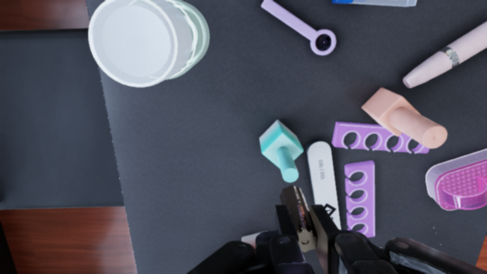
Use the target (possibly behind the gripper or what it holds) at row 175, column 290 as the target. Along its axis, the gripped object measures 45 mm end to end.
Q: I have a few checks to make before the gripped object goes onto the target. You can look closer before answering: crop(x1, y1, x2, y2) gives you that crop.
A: crop(240, 140, 340, 240)
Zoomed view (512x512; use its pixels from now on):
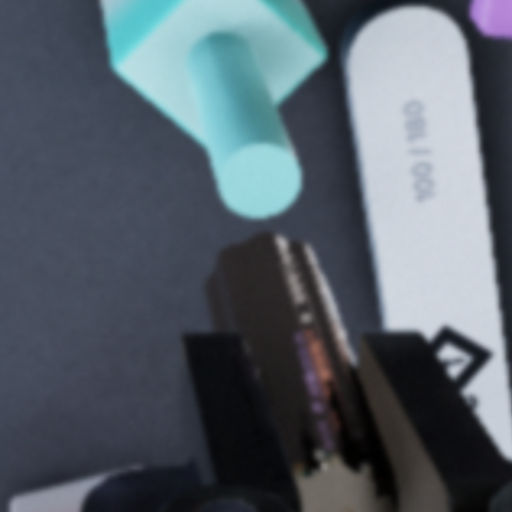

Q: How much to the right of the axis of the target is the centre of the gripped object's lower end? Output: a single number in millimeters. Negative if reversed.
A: -3.6

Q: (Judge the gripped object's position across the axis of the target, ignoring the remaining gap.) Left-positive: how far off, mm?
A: 3.6 mm

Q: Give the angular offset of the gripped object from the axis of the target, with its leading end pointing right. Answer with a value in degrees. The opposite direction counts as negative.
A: 0.0

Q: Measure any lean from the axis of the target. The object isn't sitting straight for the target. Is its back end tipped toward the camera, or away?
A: Toward

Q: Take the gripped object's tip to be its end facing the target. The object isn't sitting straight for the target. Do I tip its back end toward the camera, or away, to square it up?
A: Away

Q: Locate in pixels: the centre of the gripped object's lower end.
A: [264, 285]

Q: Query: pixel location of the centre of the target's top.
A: [260, 181]

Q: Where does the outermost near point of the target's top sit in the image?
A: [248, 145]

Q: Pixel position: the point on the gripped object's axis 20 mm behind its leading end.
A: [291, 376]

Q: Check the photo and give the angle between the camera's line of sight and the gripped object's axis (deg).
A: 31.8

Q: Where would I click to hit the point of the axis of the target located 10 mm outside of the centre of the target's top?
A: [271, 216]

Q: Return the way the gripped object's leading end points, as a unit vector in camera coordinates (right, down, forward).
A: [0.00, -0.33, 0.94]

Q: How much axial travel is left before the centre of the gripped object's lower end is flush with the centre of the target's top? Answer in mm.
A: 25.0 mm

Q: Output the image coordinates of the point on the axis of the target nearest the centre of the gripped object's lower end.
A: [291, 275]

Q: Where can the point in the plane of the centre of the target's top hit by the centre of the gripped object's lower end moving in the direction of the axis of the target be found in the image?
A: [236, 190]

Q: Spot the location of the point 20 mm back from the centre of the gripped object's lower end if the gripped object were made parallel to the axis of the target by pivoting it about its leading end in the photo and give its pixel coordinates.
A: [293, 380]
